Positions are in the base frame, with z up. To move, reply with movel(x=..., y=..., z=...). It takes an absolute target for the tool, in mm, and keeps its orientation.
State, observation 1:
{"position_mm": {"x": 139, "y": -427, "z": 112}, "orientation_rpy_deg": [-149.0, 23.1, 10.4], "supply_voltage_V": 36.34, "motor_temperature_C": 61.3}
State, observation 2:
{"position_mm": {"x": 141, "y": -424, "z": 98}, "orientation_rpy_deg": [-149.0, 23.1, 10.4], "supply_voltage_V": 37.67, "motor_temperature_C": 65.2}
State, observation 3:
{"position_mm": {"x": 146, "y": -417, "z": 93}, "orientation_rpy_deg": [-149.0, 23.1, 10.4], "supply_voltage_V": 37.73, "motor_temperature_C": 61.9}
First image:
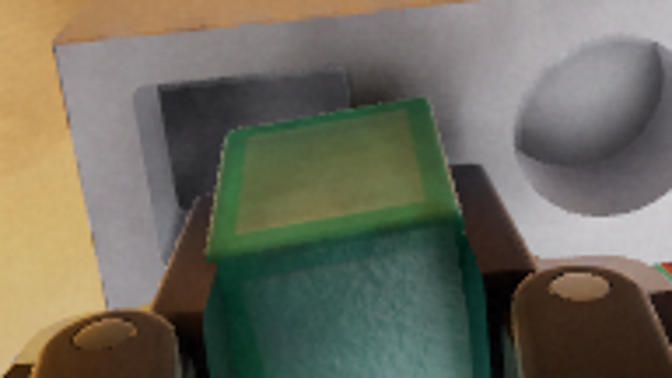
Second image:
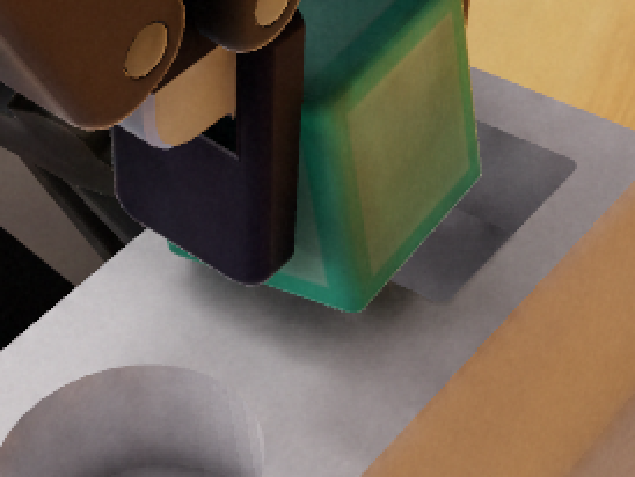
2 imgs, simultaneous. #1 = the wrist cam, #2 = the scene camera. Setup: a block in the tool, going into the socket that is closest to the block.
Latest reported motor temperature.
61.9 C

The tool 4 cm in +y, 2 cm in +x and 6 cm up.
movel(x=166, y=-377, z=153)
